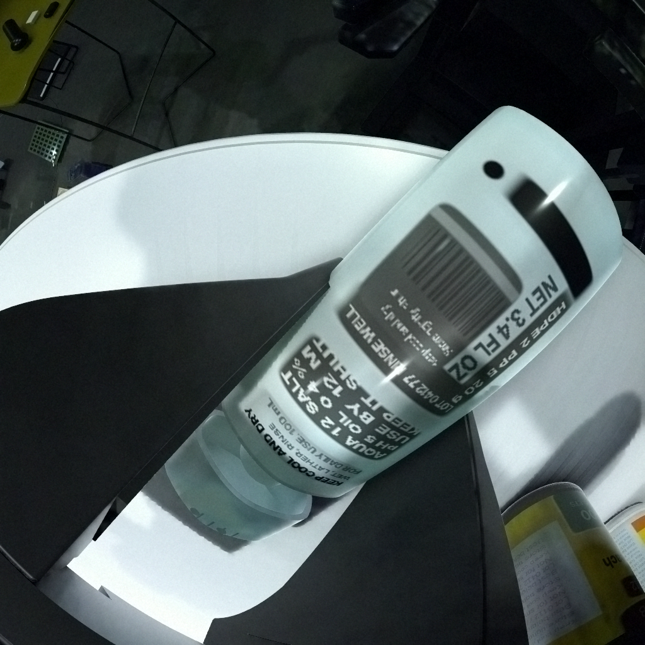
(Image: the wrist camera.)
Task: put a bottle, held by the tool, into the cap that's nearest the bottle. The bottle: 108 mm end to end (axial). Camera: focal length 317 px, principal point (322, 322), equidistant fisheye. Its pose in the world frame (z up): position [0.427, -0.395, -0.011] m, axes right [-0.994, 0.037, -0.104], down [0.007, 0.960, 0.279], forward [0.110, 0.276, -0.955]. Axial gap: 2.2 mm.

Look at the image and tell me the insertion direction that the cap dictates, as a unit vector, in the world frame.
[0.72, 0.69, 0.00]
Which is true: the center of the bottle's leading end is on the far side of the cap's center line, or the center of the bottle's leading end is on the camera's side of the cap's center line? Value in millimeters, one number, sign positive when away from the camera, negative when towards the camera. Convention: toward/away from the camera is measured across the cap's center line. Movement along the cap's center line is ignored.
+2.4
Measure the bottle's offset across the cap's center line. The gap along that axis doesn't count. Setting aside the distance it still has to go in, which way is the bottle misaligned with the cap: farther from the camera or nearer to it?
Farther
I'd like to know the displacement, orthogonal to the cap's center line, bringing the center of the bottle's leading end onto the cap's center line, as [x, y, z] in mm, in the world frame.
[0.4, -0.4, 2.4]
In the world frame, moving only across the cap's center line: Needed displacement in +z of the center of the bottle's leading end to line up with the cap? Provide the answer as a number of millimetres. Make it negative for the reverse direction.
+2.4
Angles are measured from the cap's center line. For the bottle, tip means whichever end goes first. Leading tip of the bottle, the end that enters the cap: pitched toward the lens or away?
Away
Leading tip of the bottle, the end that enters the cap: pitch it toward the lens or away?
Toward the lens
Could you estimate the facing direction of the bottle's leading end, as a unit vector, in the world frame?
[0.69, 0.71, -0.10]
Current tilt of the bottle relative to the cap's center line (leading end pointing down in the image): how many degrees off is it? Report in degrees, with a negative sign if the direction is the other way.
0
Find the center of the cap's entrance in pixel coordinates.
(256, 466)
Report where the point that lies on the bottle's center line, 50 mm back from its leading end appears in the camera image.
(388, 360)
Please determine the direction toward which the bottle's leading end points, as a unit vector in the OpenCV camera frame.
[-0.65, 0.66, 0.37]
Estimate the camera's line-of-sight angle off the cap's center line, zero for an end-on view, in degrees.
49°
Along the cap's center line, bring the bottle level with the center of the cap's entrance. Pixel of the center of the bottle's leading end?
(260, 462)
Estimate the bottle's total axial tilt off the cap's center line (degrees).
6°
